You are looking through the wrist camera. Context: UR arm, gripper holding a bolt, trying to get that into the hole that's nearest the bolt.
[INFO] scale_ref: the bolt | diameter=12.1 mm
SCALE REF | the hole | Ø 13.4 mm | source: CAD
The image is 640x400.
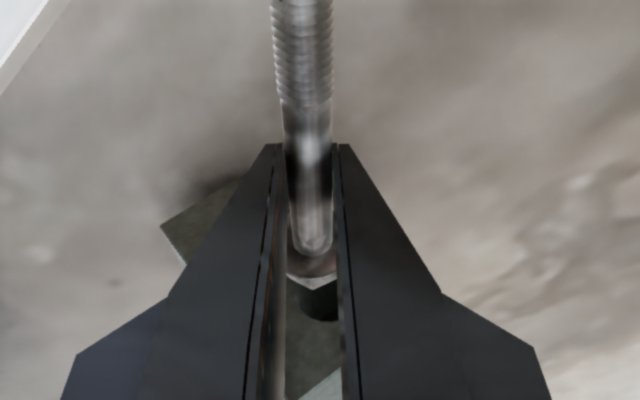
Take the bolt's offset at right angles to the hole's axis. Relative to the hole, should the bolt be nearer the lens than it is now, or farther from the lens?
Farther
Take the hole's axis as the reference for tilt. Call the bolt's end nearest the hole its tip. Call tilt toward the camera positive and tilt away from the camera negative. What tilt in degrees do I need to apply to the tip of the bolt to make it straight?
+4.7°
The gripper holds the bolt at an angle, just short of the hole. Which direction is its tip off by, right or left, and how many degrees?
Left, 9.2 degrees
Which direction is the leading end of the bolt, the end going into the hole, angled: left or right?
left
